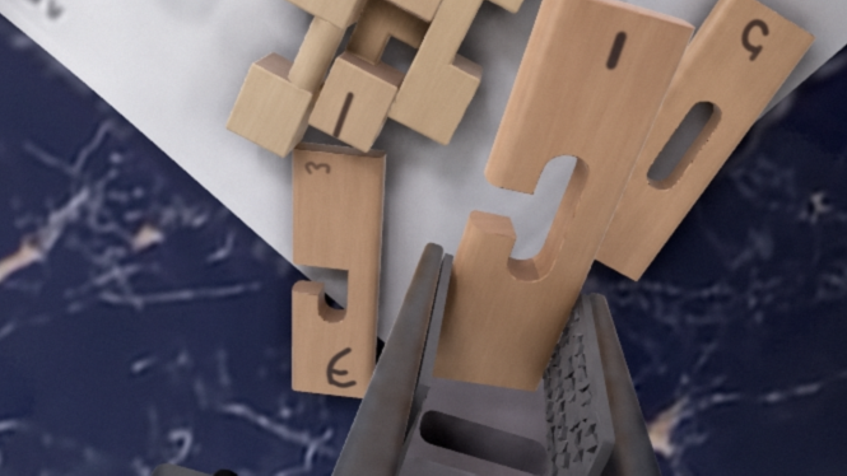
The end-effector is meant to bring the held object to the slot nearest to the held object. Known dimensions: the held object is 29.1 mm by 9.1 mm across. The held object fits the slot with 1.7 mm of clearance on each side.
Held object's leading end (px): (479, 372)
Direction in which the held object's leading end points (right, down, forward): [-0.29, 0.86, 0.43]
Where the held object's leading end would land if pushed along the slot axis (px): (459, 426)
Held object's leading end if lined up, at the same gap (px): (505, 388)
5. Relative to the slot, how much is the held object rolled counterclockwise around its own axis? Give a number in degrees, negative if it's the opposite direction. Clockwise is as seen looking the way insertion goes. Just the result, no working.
+12
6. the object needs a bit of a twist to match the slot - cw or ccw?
cw
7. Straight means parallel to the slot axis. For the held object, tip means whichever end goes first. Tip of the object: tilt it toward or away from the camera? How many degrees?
Toward, 4°
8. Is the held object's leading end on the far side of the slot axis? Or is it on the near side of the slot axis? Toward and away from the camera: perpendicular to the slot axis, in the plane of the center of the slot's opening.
Far side
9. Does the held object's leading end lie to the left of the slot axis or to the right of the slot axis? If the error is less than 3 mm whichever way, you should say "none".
Left
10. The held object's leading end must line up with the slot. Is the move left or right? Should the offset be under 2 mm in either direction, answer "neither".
Right
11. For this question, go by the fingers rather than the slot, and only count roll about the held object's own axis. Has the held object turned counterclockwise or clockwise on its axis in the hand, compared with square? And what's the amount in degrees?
Counterclockwise, 12 degrees
